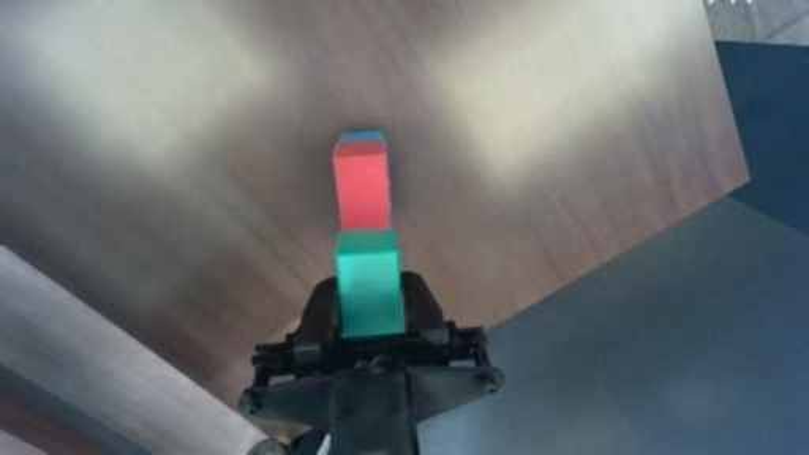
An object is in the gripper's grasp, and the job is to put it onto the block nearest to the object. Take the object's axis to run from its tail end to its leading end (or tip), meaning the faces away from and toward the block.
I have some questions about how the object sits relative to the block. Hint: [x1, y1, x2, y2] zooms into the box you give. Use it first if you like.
[180, 80, 500, 400]
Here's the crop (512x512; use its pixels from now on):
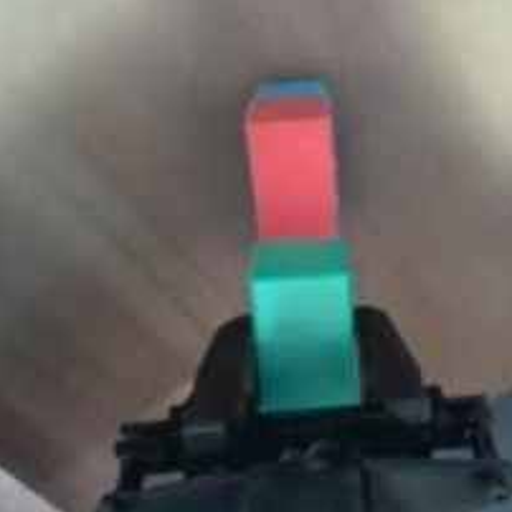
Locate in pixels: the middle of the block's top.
x=294, y=201
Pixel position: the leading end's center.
x=306, y=317
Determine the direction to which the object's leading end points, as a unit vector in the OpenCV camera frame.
[-0.08, -0.38, 0.92]
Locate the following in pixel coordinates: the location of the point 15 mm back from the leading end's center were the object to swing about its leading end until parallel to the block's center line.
x=306, y=344
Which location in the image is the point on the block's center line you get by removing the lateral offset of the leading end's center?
x=294, y=233
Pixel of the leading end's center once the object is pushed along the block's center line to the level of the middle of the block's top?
x=305, y=279
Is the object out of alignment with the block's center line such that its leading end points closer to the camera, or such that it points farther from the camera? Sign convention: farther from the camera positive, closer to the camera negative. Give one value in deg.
5
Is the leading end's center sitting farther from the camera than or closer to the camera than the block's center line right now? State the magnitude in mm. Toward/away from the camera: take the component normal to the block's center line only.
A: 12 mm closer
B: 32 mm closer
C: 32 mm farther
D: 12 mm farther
C
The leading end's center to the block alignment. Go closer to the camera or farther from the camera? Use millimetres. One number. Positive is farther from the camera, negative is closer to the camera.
-32
